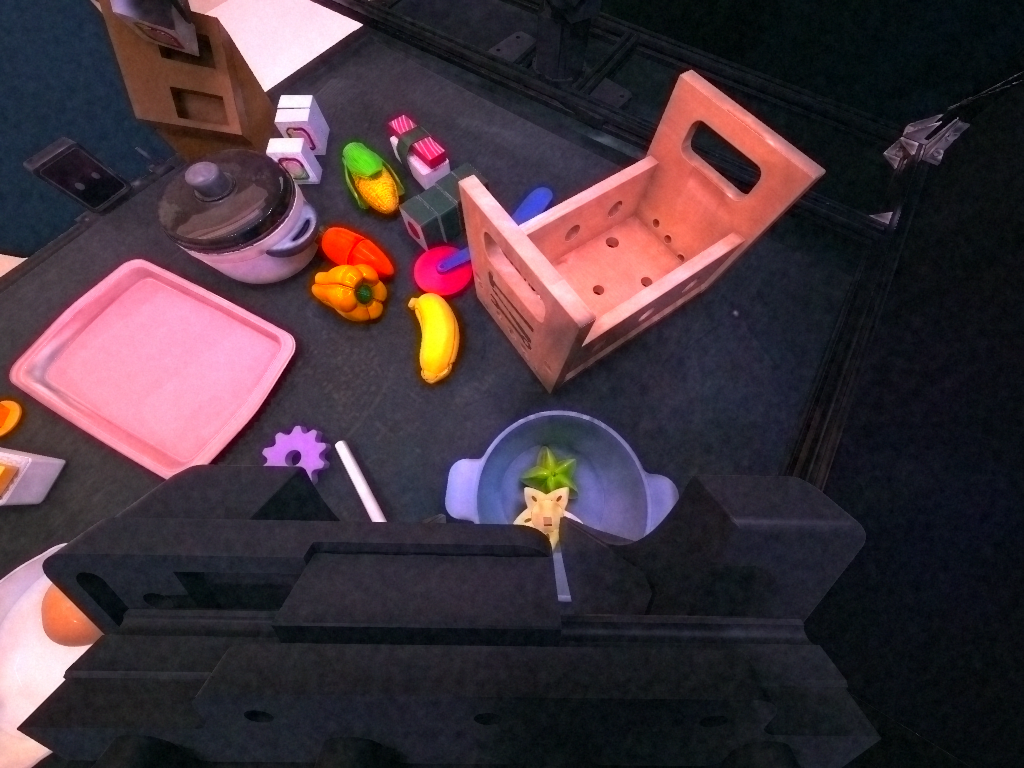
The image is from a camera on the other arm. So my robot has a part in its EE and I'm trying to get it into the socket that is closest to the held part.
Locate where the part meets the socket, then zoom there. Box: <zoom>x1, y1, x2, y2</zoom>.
<zoom>100, 0, 250, 150</zoom>
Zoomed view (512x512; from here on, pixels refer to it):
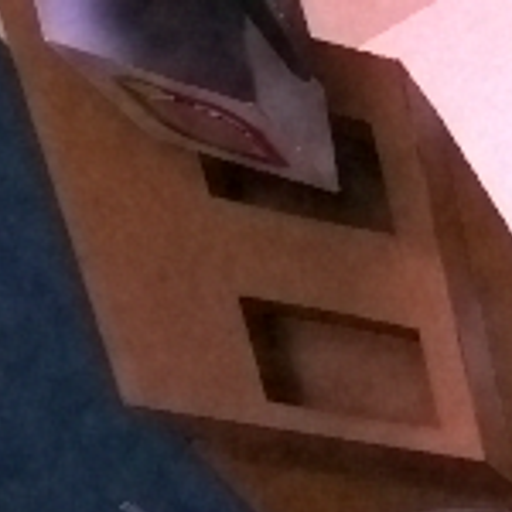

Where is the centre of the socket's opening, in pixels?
[291, 158]

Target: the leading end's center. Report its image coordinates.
[239, 113]

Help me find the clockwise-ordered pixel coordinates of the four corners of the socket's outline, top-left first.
[176, 74], [370, 120], [397, 237], [210, 197]

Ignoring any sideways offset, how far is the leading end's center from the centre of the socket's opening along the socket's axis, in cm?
0.33 cm

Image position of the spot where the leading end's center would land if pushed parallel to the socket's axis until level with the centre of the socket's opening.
[247, 121]

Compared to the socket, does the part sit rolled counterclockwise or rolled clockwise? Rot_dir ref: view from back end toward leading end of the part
clockwise

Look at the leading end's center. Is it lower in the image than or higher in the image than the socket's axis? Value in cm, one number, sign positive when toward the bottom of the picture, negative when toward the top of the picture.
-0.62

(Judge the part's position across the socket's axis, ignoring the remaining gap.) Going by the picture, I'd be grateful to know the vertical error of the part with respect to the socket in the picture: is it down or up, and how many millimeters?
Up, 6.2 mm
